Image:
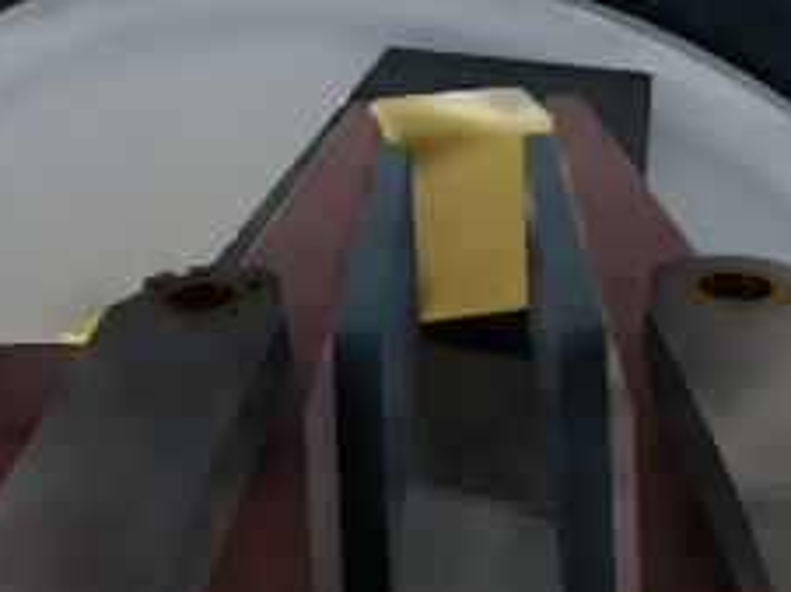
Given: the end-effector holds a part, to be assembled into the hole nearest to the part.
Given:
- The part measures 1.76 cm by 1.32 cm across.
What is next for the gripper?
Twist the part 27 degrees clockwise, as seen from its tail end. Shift the part 10.9 mm away from the viewer. Then guide it straight in.
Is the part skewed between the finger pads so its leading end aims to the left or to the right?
Left
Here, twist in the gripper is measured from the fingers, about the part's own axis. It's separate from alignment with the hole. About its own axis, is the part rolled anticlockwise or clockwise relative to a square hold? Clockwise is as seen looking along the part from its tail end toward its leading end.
Anticlockwise
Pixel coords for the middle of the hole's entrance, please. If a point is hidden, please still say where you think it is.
(465, 305)
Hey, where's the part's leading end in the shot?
(464, 286)
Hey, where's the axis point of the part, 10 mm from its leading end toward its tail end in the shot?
(463, 197)
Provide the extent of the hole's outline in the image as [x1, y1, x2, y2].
[353, 256, 568, 363]
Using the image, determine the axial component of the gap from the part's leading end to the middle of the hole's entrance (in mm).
8.5
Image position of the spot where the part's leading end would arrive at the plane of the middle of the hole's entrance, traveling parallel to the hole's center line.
(462, 359)
